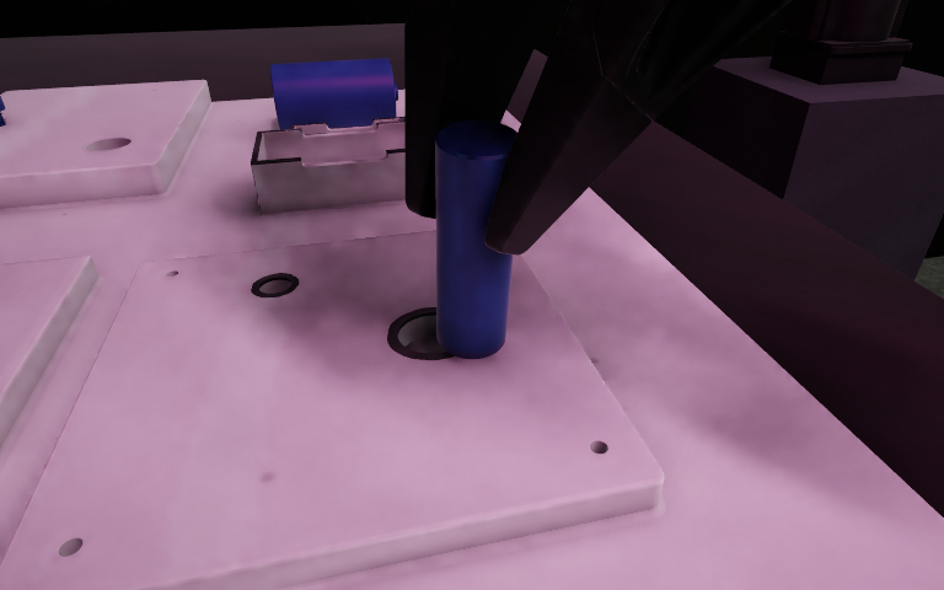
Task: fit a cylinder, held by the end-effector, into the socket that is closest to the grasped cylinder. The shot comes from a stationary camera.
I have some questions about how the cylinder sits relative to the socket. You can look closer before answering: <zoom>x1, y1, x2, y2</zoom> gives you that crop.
<zoom>270, 50, 630, 410</zoom>
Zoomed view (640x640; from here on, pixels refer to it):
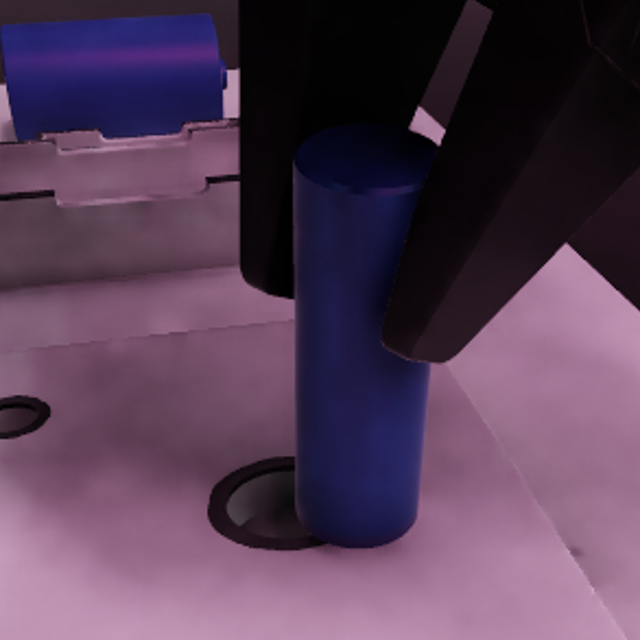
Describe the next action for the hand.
Swing the cylinder's top 8° further from the camera, pivoting on its bottom. Move the cylinder 9 mm to the left and 5 mm further from the camera. Then push it straight in.
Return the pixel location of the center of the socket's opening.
(289, 500)
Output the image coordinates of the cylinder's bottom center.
(356, 507)
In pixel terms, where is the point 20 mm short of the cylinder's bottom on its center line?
(361, 386)
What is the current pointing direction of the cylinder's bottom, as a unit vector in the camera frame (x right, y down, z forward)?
[-0.03, 0.77, 0.64]
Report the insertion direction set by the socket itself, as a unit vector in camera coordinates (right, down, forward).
[0.01, 0.85, 0.53]
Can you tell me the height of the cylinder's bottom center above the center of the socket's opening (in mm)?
2
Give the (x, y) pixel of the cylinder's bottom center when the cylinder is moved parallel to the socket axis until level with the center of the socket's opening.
(357, 517)
